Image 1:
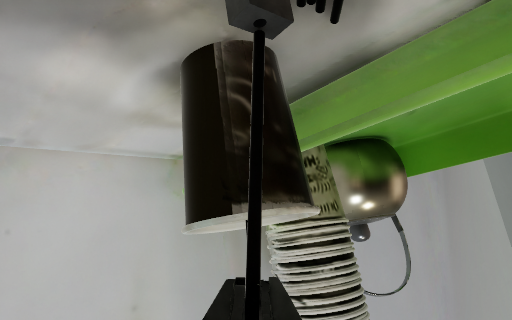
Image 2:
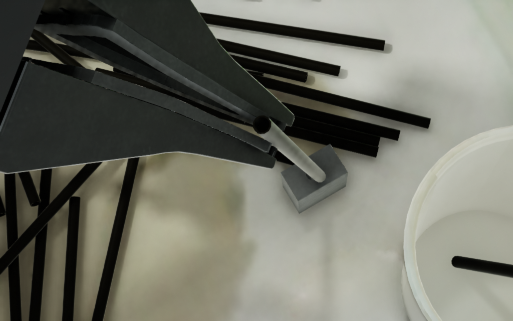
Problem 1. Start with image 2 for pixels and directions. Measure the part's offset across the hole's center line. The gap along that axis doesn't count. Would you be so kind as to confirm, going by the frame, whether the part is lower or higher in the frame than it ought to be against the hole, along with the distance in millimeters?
Lower, 2 mm
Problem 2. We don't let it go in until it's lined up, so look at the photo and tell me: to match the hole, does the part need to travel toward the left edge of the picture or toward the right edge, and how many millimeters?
Toward the left edge, 2 mm
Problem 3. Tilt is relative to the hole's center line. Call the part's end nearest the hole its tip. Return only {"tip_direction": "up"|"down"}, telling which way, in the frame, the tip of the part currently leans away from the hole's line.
{"tip_direction": "up"}
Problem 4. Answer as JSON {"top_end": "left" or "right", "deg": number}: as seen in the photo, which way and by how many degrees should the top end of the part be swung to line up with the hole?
{"top_end": "right", "deg": 7}
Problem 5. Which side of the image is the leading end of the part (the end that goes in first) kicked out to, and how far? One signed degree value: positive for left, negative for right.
-7°
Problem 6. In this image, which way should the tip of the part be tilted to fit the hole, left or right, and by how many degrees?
Left, 7 degrees
